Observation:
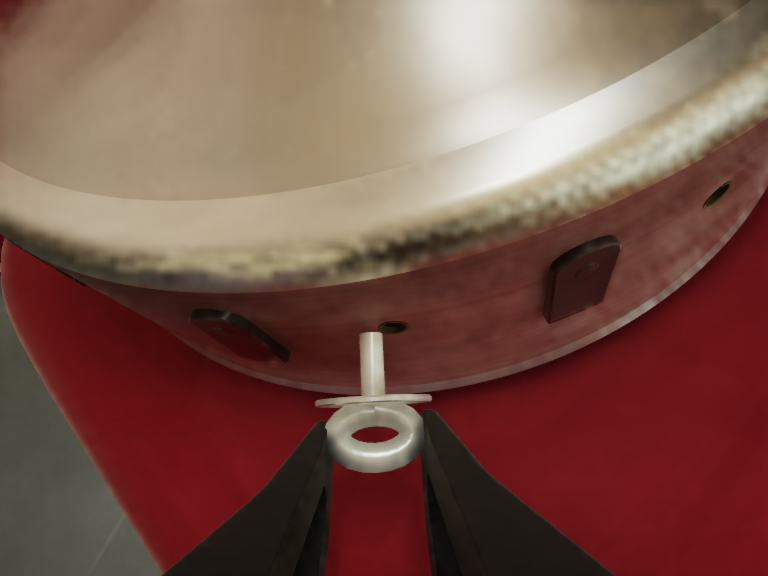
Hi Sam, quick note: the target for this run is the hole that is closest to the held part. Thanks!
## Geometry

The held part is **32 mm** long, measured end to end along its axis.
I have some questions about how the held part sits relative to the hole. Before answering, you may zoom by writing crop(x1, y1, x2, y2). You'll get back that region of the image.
crop(280, 280, 490, 490)
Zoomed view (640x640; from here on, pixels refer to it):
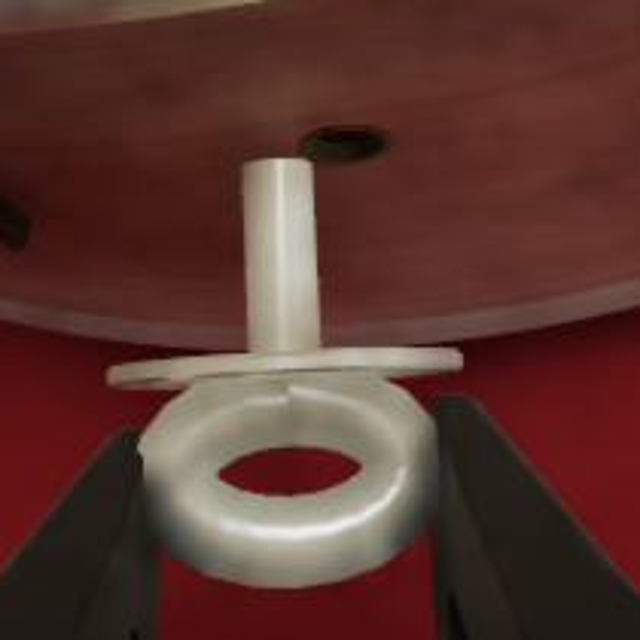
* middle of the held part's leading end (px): (276, 165)
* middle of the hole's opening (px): (345, 148)
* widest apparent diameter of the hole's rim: 75 px
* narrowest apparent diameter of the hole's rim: 29 px
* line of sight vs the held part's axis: 80°
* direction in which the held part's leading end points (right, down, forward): [-0.05, -0.96, 0.27]
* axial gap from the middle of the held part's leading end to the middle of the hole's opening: 3 mm
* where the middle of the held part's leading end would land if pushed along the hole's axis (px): (275, 133)
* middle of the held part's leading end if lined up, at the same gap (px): (348, 178)

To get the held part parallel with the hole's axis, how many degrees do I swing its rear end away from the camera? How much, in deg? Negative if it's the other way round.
-12

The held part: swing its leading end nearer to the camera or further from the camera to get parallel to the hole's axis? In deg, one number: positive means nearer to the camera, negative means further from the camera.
-12

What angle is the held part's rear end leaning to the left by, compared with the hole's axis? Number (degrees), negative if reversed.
1

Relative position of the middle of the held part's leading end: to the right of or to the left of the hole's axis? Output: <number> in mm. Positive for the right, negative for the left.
-6

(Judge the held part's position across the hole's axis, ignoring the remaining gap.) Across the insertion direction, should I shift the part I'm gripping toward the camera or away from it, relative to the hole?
I should shift it away from the camera.

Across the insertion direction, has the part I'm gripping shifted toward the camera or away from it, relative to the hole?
It has shifted toward the camera.
